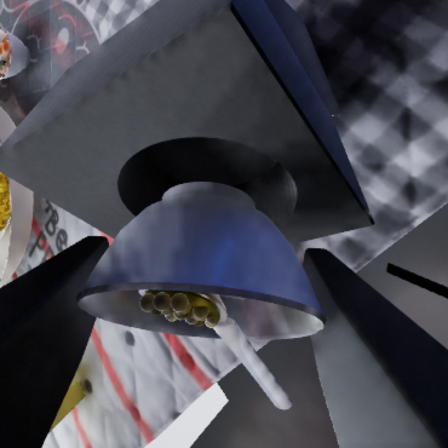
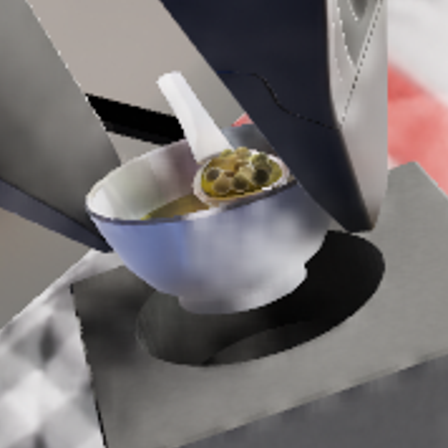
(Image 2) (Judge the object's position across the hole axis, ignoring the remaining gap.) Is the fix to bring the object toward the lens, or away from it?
Away from the lens, 2 mm.
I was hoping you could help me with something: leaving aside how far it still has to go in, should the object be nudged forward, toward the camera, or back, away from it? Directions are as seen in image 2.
back
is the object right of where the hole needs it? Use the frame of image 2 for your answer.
no
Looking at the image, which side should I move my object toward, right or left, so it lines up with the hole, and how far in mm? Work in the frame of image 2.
Right, 2 mm
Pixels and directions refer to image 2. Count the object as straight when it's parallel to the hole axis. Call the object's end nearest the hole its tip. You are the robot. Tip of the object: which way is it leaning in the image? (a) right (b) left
b
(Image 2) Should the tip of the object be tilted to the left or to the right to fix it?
The tip should be tilted to the right.
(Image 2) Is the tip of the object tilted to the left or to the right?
The tip is tilted to the left.
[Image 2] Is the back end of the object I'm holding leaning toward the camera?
No.
